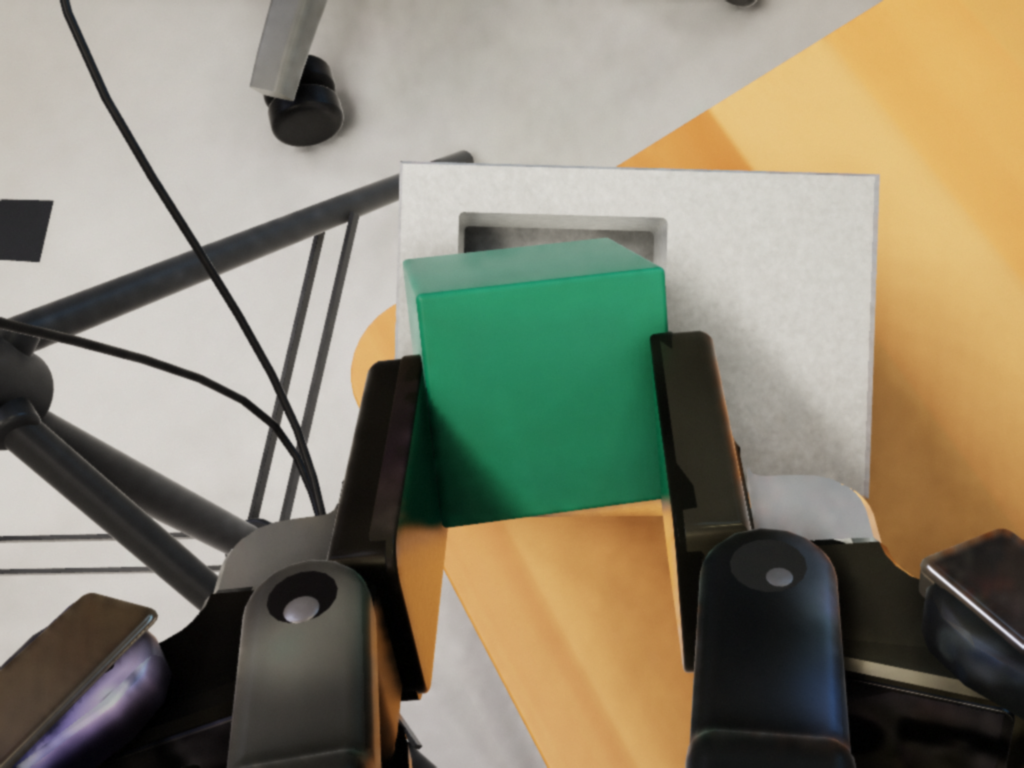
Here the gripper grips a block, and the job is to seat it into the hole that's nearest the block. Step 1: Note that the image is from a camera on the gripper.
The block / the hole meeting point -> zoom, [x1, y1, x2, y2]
[140, 50, 720, 630]
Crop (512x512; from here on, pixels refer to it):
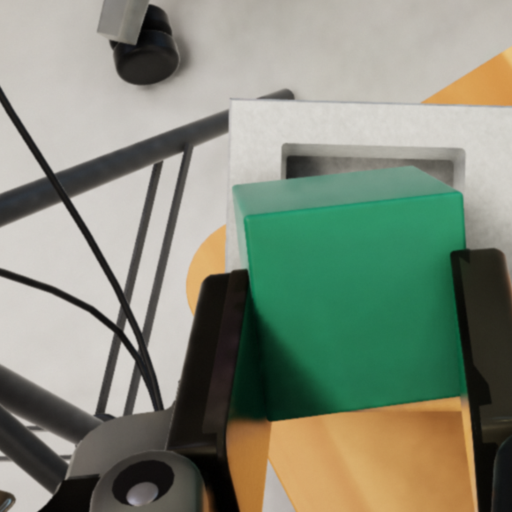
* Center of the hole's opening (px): [371, 236]
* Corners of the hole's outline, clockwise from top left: [281, 142], [466, 148], [460, 329], [276, 323]
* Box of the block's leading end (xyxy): [231, 164, 427, 359]
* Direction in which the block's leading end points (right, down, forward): [-0.14, -0.24, 0.96]
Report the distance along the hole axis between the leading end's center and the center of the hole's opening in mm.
Can't tell exactly from nearly end-on: about 0 to 9 mm. A look from the side would help.
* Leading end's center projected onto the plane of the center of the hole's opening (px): [332, 263]
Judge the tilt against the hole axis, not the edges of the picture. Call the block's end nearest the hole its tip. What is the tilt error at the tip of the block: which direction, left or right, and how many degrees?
Left, 8°
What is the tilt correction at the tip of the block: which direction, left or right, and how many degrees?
Right, 8°
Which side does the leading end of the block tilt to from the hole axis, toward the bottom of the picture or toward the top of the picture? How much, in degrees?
13° up
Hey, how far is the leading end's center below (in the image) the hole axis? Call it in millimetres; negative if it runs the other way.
5
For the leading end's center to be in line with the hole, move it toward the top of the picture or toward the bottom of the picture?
Up
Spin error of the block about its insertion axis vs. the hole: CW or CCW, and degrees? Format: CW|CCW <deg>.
CCW 8
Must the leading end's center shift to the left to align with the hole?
No
